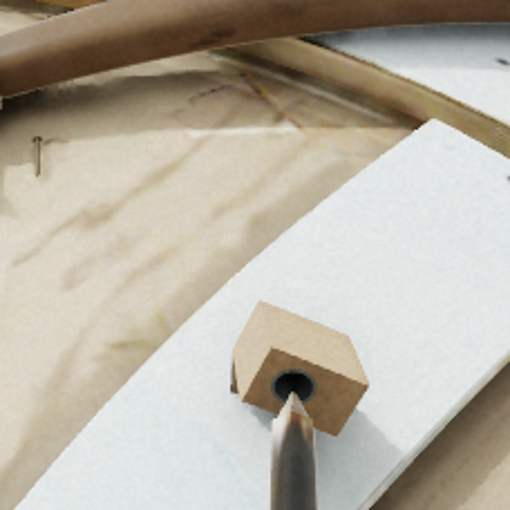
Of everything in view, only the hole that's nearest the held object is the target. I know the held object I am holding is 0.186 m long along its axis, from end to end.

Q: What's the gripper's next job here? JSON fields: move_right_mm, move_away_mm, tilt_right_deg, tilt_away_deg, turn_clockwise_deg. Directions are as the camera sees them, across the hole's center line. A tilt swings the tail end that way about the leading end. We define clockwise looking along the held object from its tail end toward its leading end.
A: {"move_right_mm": 0.3, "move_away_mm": -0.8, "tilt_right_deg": 6, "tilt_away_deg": 1, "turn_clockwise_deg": 0}
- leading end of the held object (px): [293, 393]
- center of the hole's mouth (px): [293, 387]
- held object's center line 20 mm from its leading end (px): [293, 440]
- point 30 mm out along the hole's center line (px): [312, 459]
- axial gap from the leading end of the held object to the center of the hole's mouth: 1 mm
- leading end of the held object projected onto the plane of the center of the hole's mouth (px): [293, 391]
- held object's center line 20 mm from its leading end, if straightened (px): [305, 440]
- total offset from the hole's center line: 1 mm
